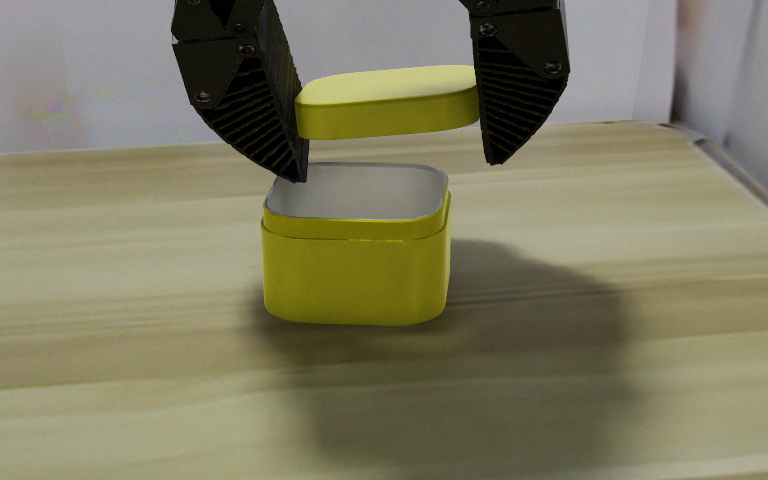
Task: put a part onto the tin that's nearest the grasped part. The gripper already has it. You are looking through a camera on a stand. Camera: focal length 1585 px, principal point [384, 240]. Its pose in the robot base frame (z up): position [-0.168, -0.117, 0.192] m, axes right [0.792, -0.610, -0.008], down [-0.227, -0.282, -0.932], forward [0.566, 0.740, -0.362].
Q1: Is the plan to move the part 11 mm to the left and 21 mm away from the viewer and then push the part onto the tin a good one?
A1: No. That move goes the wrong way. Swing the part's upper end 5 degrees to the right and 6 degrees toward the viewer, pivoting on its bottom. Move the part 11 mm to the left and 21 mm toward the viewer. Then guide it straight on.

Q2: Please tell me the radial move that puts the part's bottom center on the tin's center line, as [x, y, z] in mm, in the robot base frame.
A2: [-21.3, -10.3, 0.0]

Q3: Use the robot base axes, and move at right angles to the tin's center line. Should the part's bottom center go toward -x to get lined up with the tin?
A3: yes

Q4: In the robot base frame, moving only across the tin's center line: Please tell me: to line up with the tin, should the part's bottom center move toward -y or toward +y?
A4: -y

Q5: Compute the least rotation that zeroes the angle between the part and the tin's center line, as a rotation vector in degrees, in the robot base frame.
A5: [8, 0, 0]

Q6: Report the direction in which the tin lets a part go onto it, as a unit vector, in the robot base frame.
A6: [0.00, 0.00, -1.00]
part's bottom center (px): [392, 118]
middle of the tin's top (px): [357, 189]
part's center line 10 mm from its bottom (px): [389, 86]
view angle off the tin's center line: 71 degrees
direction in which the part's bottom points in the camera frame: [0.10, 0.96, 0.26]
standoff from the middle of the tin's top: 16 mm
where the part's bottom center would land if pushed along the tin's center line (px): [392, 166]
